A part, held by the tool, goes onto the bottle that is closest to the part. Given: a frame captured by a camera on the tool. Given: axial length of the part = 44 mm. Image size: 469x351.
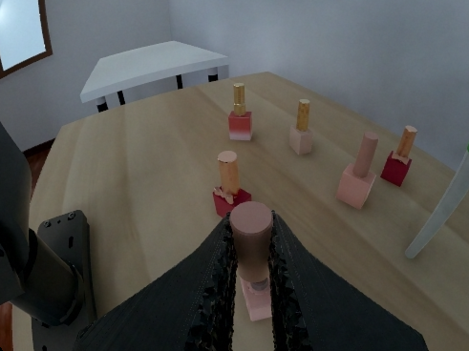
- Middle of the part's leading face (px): (253, 267)
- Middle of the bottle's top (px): (259, 278)
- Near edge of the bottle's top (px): (259, 286)
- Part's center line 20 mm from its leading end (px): (252, 248)
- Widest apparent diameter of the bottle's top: 17 px
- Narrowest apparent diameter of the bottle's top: 15 px
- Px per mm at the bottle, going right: 1.7
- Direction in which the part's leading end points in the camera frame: [0.00, 0.82, 0.58]
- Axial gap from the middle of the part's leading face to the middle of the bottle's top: 2.7 cm
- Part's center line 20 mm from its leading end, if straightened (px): (252, 248)
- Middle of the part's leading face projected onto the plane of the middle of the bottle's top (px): (255, 285)
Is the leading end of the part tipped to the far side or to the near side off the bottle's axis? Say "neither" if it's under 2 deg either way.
neither
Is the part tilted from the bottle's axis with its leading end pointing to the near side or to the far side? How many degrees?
1.2 deg to the far side
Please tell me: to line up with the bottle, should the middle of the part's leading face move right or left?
Right
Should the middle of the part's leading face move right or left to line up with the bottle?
Right
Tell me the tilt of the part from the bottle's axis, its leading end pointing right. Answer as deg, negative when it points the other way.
-0.2
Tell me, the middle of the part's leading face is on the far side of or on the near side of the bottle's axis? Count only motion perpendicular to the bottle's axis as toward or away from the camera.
Near side
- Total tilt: 1.2 deg
